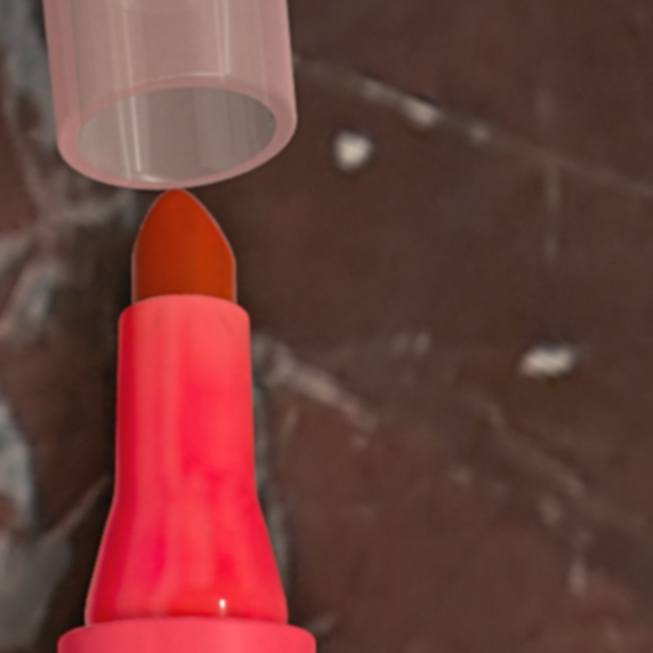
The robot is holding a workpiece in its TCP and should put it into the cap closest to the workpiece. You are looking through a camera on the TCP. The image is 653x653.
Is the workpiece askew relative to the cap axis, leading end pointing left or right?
Right
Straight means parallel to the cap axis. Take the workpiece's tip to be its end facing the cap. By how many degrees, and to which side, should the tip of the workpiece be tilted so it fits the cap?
5° to the left
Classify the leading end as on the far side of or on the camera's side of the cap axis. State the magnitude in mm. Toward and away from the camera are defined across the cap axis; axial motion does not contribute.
Far side, 0.1 mm
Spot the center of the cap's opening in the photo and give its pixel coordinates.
[176, 137]
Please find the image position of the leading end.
[183, 204]
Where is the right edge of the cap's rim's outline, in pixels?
[271, 127]
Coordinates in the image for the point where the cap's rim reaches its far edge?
[180, 178]
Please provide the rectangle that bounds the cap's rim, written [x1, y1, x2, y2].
[83, 89, 270, 179]
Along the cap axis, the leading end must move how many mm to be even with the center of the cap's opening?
4.1 mm
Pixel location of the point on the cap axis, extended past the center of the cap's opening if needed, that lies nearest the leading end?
[183, 203]
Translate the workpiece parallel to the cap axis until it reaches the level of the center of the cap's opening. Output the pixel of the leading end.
[177, 137]
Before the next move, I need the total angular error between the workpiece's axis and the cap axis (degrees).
5°
